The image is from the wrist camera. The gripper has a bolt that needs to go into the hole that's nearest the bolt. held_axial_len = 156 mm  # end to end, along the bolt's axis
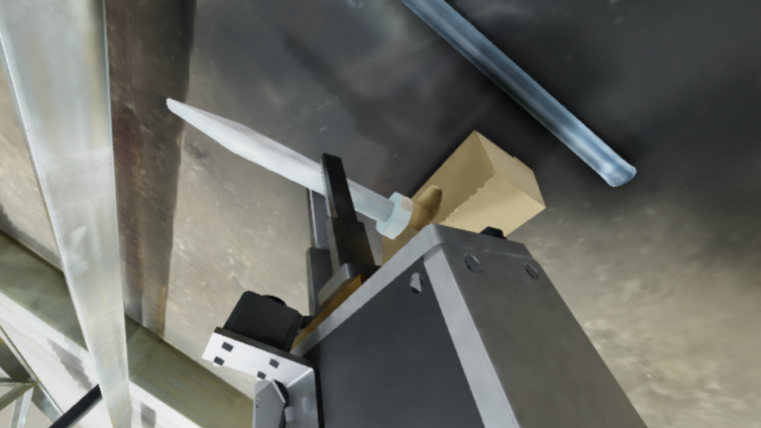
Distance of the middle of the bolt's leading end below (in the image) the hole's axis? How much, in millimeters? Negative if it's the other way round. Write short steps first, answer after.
Leading end at [401, 219], hole at [424, 208]
Gap along the axis ≈ 12.3 mm
Pushed straight in, it lands at [414, 226]
Its miss has a component of 20.2 px toward the bottom of the picture
Scale that way ≈ 1.33 px/mm
Offset = 20.2 / 1.33 = 15.2 mm
So: +15.2
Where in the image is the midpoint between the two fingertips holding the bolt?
[323, 172]
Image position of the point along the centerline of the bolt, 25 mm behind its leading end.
[372, 204]
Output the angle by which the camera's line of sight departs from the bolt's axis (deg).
66
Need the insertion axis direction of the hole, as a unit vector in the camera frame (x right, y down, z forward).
[0.85, 0.43, 0.32]
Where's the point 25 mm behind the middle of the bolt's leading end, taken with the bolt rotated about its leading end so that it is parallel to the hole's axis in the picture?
[372, 204]
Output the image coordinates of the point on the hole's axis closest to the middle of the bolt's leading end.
[411, 200]
